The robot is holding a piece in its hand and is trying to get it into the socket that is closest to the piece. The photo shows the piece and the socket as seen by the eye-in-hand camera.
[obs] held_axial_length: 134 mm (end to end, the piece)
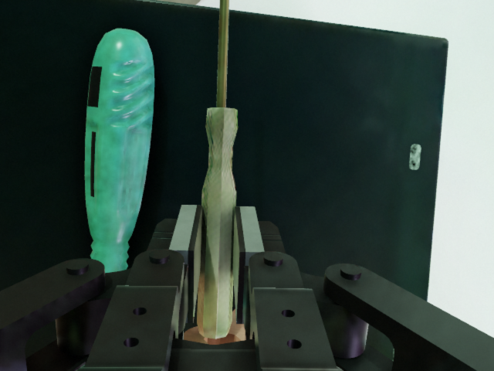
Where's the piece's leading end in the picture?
[214, 332]
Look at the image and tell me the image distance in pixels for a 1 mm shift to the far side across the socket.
1.2
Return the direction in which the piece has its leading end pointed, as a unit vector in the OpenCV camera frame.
[-0.03, 1.00, 0.06]
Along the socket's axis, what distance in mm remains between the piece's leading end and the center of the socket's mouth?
2.1 mm
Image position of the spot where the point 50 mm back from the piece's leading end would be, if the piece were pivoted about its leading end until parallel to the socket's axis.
[229, 187]
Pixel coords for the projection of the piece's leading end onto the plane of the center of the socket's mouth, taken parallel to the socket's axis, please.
[213, 338]
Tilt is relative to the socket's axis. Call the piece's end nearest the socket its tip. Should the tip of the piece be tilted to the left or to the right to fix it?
The tip should be tilted to the left.
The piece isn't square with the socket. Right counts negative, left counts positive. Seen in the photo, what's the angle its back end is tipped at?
4°
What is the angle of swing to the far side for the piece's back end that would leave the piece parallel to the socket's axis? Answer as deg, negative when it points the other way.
-1
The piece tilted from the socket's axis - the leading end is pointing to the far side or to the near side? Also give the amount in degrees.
near side, 1°
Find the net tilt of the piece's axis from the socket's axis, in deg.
5°
